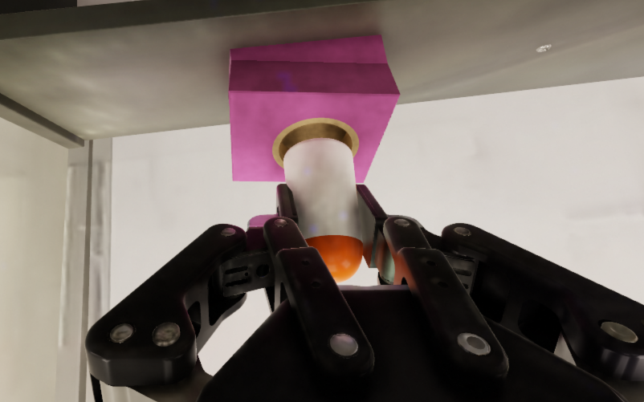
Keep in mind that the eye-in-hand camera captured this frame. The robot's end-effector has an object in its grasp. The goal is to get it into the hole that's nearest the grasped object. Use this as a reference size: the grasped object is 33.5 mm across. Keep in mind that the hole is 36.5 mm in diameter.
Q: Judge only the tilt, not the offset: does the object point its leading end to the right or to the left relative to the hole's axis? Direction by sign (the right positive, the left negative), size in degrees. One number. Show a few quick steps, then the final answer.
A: Leading end at (317, 155)
50 mm back along its center line: (328, 255)
If it were straight, that would be at (330, 249)
The difference has a component of 3.3 px to the left
At about 2.47 px/mm, that's 3.3 / 2.47 = 1.3 mm
Its rear end leans asin(1.3 / 50) = 1° that way, so its leading end points to the right
=> 1
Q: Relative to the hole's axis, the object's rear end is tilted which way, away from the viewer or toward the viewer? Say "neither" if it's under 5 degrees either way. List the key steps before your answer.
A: If it were straight, the object would be seen about 50° from end-on
It's seen about 57° from end-on
Its rear end leans 57 - 50 = 7° away from the viewer, so its leading end points toward the viewer
=> away
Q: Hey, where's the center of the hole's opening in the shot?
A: (315, 149)
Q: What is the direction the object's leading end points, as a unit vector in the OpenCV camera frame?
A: [-0.01, -0.83, 0.55]
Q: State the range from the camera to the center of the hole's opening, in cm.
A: 18.2 cm
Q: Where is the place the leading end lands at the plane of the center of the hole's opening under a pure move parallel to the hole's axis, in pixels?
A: (316, 149)
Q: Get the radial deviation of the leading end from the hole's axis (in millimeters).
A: 0.5
